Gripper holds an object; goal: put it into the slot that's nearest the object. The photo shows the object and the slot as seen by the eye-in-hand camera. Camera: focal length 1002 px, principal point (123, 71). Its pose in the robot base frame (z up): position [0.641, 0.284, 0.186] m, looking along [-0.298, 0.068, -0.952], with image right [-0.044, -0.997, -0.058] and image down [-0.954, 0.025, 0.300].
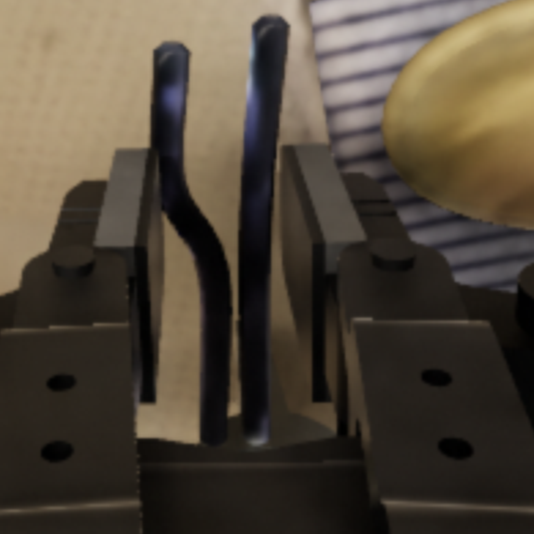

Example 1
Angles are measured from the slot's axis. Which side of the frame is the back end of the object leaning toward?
Right
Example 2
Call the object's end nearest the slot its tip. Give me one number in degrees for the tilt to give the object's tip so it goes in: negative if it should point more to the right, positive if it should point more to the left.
-2°
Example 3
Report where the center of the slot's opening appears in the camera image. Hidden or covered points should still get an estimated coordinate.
(273, 459)
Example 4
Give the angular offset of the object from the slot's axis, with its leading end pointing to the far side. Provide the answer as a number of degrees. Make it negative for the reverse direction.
-1
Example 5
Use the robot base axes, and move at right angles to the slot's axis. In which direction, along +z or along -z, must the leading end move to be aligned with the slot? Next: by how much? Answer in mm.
2 mm +z
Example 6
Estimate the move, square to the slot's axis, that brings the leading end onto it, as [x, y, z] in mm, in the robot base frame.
[0.0, -6.4, 1.9]
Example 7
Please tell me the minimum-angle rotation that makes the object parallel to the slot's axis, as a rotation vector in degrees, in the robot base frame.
[0, -1, 2]
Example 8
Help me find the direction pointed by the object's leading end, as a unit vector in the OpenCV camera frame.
[0.01, 0.96, 0.29]
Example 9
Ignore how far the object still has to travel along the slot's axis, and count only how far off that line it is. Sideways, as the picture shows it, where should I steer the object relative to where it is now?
Further right
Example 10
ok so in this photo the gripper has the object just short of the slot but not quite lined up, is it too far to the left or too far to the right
too far to the left
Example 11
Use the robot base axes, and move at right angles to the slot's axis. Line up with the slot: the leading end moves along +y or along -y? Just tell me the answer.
-y
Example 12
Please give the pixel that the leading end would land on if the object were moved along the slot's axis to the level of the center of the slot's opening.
(234, 451)
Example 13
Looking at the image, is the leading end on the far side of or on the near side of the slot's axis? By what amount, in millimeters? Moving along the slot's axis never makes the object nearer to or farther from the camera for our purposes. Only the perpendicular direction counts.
2 mm to the far side
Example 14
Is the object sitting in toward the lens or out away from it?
out
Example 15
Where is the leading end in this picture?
(234, 444)
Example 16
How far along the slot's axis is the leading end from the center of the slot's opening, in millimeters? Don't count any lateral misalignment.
2 mm
